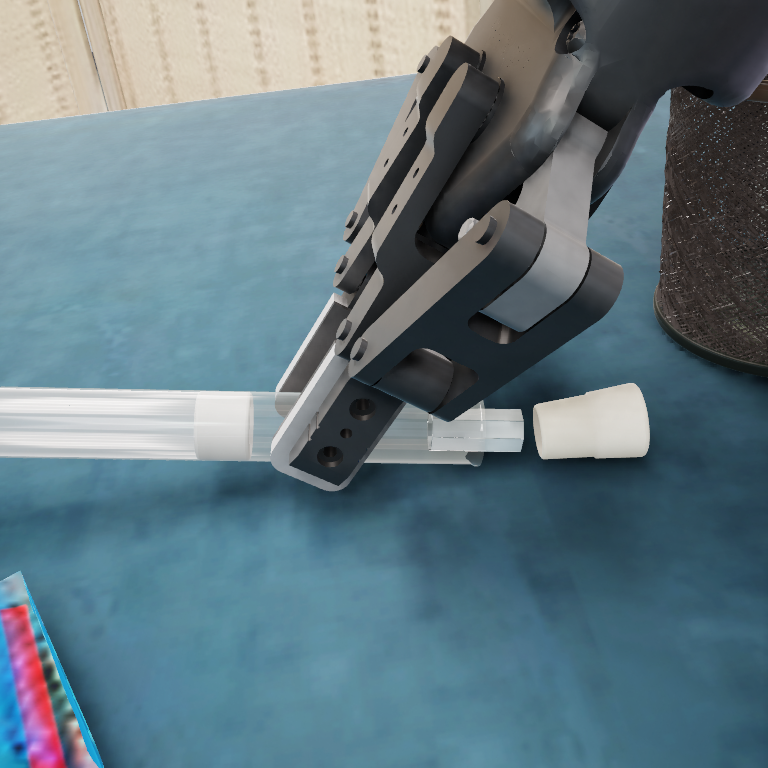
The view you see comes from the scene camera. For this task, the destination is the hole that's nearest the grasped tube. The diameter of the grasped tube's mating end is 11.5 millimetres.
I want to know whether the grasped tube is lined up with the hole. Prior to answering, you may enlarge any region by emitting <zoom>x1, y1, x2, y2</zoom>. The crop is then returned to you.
<zoom>360, 280, 610, 530</zoom>
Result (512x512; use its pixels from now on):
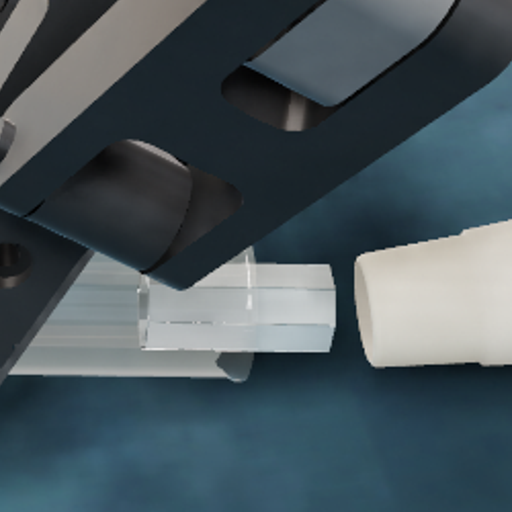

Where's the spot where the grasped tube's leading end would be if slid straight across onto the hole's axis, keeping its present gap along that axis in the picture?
(333, 315)

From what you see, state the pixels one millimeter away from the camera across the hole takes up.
1.1

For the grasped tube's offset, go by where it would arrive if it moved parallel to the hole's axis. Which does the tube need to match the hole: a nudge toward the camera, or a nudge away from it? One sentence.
It needs a nudge toward the camera.

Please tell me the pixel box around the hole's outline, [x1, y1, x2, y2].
[354, 262, 373, 361]

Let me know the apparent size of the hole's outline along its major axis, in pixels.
100

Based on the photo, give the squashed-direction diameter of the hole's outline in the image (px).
14

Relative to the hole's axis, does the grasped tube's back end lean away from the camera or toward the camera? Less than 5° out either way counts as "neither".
toward

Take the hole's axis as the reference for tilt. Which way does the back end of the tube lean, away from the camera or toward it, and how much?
Toward the camera, 6 degrees.

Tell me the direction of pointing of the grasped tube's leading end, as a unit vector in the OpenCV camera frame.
[1.00, 0.02, 0.08]

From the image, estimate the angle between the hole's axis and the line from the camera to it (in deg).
82

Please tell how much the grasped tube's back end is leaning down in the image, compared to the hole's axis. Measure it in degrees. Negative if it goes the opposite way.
-8

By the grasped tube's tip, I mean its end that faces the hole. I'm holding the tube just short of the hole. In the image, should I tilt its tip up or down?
Up

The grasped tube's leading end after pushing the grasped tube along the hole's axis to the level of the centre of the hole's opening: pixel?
(355, 305)

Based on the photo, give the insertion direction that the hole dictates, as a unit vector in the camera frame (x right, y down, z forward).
[0.99, -0.13, -0.02]

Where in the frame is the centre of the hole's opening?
(363, 311)

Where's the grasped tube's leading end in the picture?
(325, 308)
